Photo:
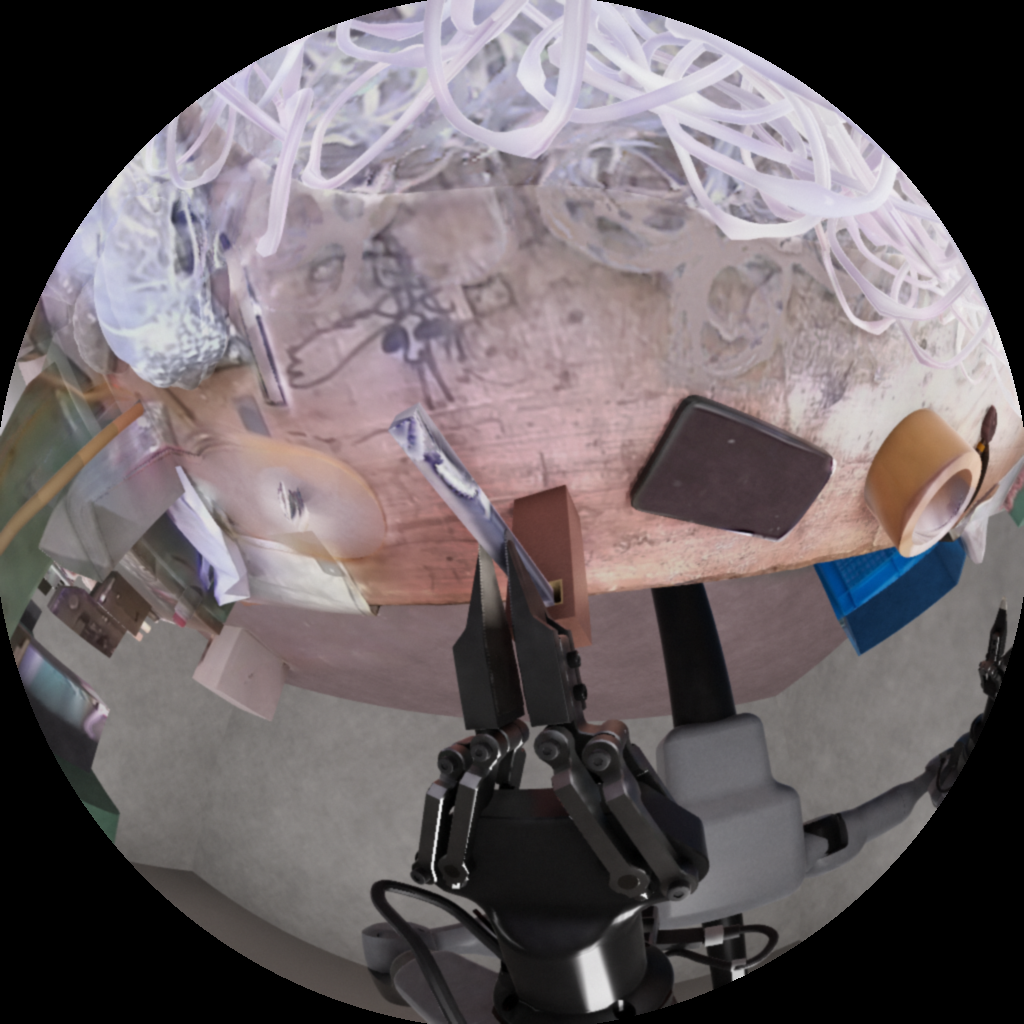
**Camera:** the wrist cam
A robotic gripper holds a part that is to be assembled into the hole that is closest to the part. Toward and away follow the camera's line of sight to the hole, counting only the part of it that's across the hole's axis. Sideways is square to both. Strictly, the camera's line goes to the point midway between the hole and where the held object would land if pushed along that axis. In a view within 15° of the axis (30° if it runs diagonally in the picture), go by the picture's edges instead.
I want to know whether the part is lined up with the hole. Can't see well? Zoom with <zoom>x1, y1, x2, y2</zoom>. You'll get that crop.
<zoom>500, 570, 600, 670</zoom>
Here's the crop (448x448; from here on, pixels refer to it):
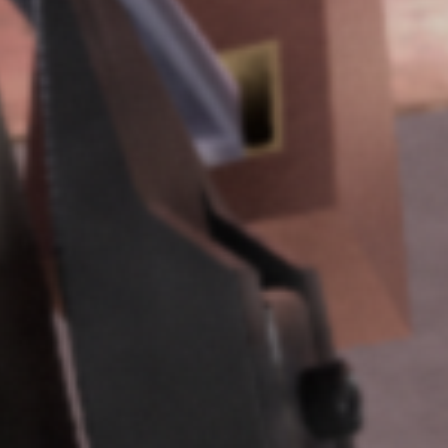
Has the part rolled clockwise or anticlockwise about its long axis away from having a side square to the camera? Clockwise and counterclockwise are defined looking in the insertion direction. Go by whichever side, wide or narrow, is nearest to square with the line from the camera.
Clockwise
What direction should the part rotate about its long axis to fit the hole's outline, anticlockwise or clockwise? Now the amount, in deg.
3° clockwise
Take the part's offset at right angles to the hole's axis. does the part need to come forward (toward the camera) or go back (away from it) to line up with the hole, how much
back, 5 mm
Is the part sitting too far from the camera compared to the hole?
No
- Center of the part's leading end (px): x=201, y=132
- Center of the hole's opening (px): x=216, y=106
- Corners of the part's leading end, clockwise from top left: x=160, y=107, x=238, y=86, x=245, y=158, x=164, y=179
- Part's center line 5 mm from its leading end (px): x=181, y=107
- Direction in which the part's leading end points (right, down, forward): [0.44, 0.64, 0.63]
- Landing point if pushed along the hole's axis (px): x=217, y=155
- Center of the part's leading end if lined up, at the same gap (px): x=201, y=83
